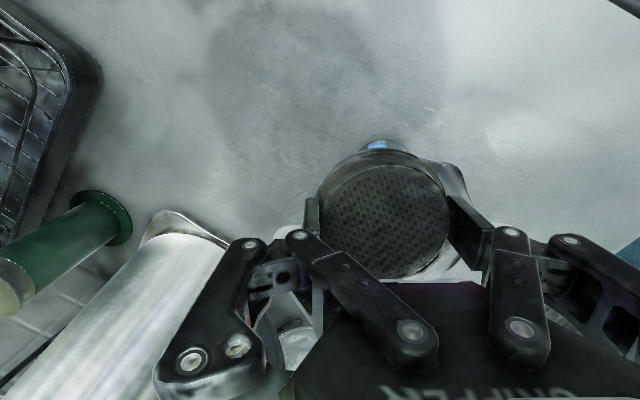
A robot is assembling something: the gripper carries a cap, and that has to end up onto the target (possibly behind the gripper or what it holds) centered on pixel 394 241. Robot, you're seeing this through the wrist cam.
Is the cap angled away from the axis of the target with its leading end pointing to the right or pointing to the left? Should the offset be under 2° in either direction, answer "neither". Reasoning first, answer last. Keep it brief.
Leading end at (377, 212)
10 mm back along its center line: (381, 220)
If it were straight, that would be at (378, 221)
The difference has a component of 2.8 px to the right
At about 1.91 px/mm, that's 2.8 / 1.91 = 1.5 mm
Its tail end leans asin(1.5 / 10) = 9° that way, so its leading end points to the left
Answer: left
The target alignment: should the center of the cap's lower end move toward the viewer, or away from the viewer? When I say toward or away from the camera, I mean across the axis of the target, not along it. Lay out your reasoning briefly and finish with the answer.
Leading end at (377, 212), target at (394, 241)
Gap along the axis ≈ 13.7 mm
Pushed straight on, it lands at (376, 201)
Its miss has a component of 41.3 px toward the viewer
Scale that way ≈ 1.41 px/mm
Offset = 41.3 / 1.41 = 29.3 mm
Answer: away
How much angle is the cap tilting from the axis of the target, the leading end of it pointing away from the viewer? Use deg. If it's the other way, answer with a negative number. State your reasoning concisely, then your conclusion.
Leading end at (377, 212)
10 mm back along its center line: (381, 220)
If it were straight, that would be at (378, 221)
The difference has a component of 0.2 px toward the viewer
At about 1.64 px/mm, that's 0.2 / 1.64 = 0.1 mm
Its tail end leans asin(0.1 / 10) = 1° that way, so its leading end points away from the viewer
Answer: 1
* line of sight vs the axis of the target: 34°
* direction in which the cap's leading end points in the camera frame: [-0.02, -0.40, 0.92]
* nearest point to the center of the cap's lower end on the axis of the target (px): (396, 253)
